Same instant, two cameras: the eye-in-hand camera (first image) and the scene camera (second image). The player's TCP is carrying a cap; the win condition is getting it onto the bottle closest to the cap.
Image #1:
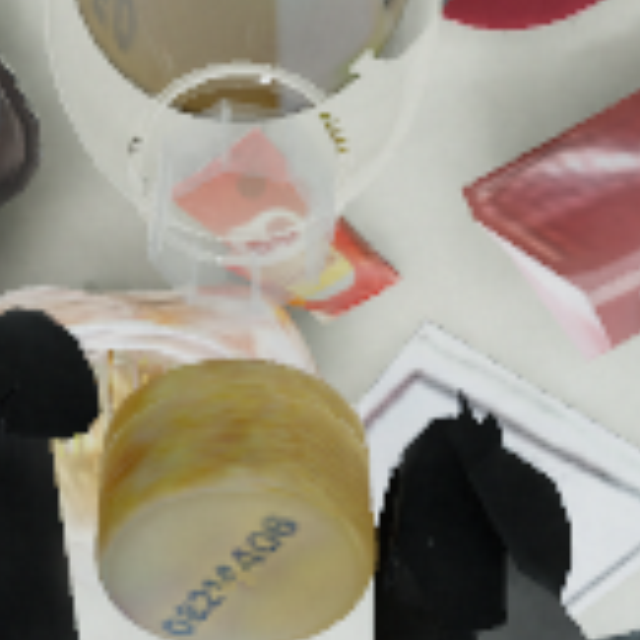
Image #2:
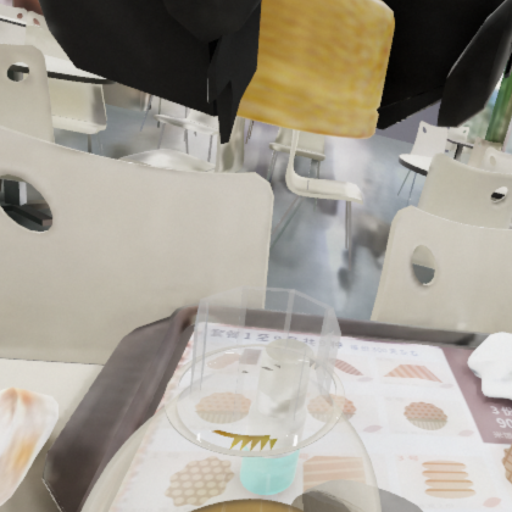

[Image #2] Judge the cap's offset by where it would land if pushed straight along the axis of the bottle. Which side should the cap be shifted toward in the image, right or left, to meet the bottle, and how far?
Right, 3.8 mm
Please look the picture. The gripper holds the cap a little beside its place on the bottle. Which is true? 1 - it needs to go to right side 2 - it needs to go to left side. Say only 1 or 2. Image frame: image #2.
1
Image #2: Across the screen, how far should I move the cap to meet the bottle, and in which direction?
3.8 mm to the right
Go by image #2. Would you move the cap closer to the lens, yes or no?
Yes
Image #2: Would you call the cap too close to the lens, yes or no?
No
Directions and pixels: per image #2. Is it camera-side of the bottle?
No.
